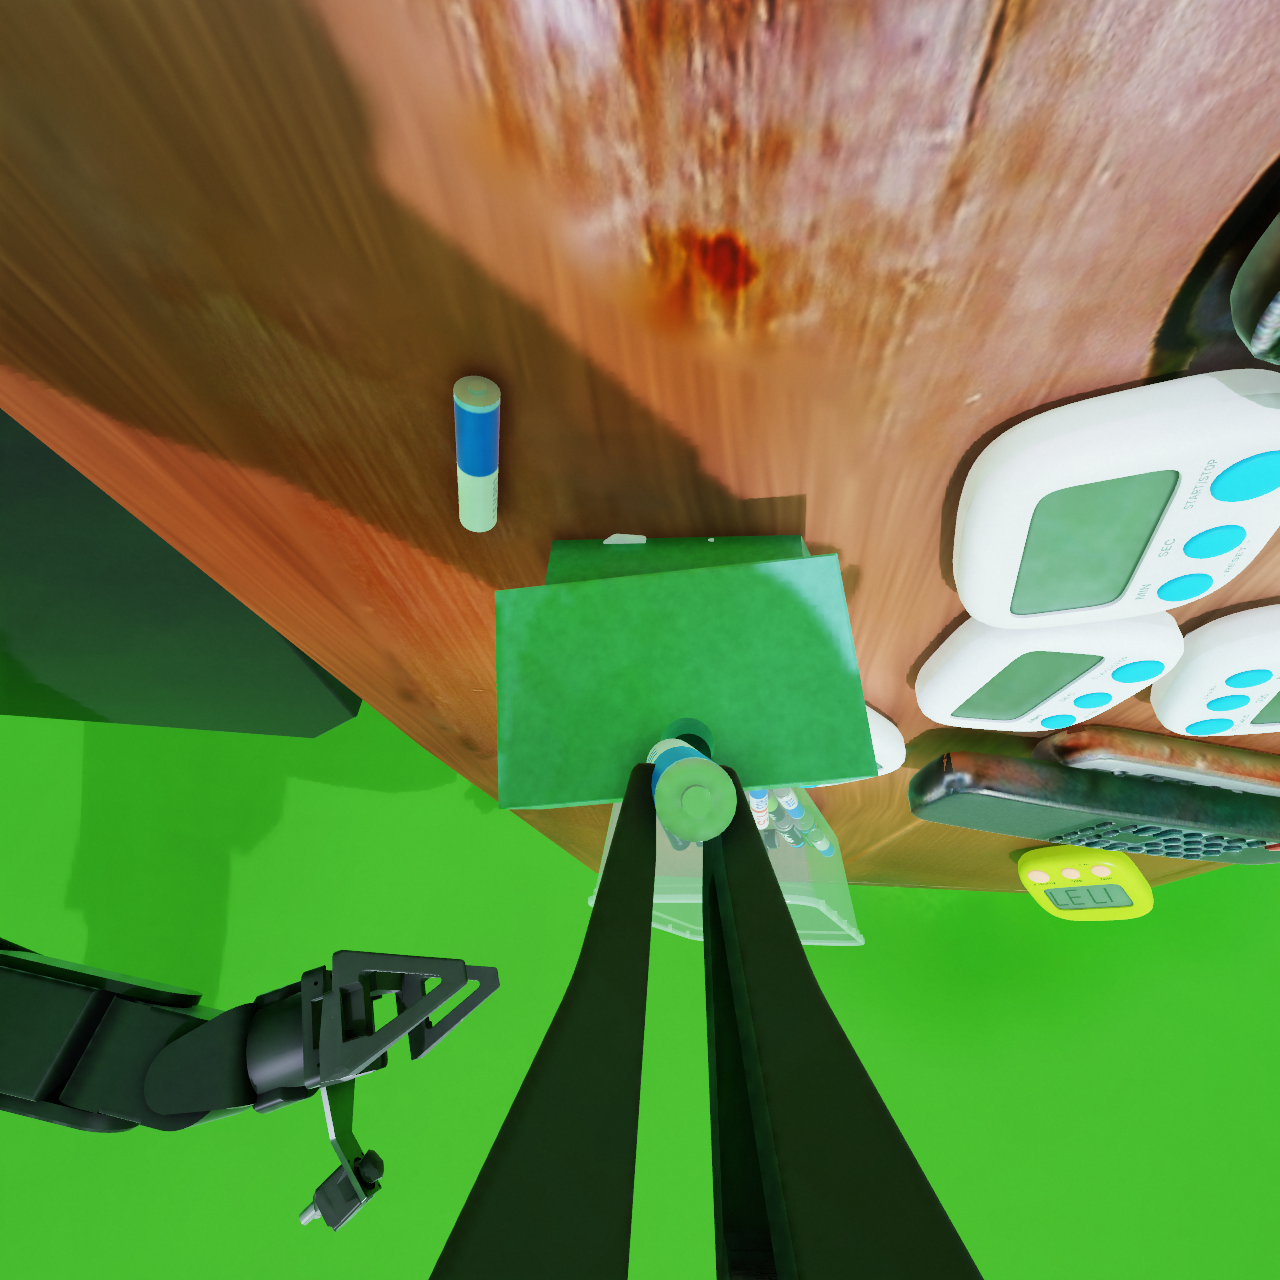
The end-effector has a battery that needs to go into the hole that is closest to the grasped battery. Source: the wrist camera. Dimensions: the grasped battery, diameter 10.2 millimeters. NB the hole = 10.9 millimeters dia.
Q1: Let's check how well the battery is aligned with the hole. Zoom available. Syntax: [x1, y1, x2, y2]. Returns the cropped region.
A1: [570, 630, 760, 820]
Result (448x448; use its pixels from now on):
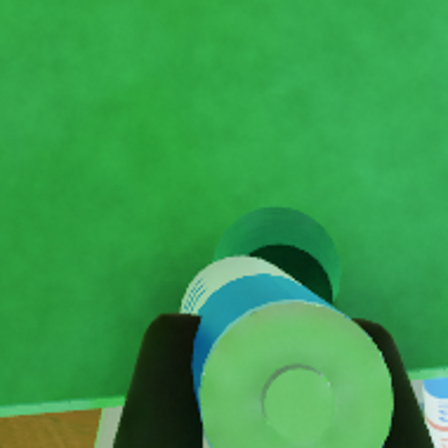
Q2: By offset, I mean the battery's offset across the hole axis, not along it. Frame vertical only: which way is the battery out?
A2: Toward the bottom
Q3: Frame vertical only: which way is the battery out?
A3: Toward the bottom
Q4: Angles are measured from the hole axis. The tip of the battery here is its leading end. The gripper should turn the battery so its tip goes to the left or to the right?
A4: So the tip goes to the right.
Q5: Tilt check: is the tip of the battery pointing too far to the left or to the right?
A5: left
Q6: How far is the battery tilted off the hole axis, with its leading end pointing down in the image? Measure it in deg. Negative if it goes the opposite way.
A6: -10
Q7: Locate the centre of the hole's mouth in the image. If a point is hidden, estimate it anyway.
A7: (276, 270)
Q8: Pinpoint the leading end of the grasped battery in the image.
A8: (241, 317)
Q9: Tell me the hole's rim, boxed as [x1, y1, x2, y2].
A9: [211, 206, 341, 336]
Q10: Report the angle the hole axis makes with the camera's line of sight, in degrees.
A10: 6 deg
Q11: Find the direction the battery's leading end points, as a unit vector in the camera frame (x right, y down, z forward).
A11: [-0.01, 0.10, 0.99]
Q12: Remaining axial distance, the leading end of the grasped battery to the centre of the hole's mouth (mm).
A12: Can't tell exactly when looking along the axis: roughly 0 to 6 mm. A look from the side would help.
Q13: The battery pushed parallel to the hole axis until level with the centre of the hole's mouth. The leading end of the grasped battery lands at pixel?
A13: (241, 319)
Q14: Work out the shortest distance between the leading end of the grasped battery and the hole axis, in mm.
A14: 5.0 mm
